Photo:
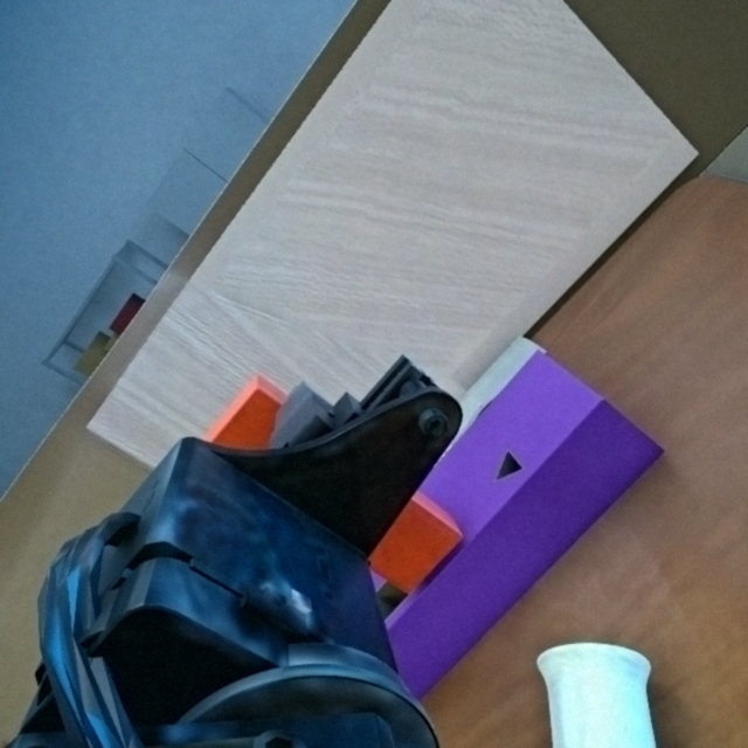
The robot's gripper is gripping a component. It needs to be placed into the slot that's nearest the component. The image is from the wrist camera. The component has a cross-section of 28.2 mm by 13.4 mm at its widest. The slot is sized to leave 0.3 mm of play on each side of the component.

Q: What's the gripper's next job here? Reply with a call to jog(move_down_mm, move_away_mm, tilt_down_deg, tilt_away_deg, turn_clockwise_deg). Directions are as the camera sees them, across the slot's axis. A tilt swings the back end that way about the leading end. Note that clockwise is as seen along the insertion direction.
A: jog(13.8, 14.3, 5, -2, 3)
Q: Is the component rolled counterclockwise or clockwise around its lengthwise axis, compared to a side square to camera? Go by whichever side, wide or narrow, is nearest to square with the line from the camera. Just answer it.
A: clockwise
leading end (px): (430, 554)
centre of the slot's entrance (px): (401, 583)
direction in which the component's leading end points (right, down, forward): [0.73, 0.59, 0.35]
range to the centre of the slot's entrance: 22.5 cm
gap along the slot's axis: 4 mm
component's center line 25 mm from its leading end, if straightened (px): (377, 524)
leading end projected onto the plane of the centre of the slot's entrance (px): (439, 559)
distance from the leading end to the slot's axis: 20 mm
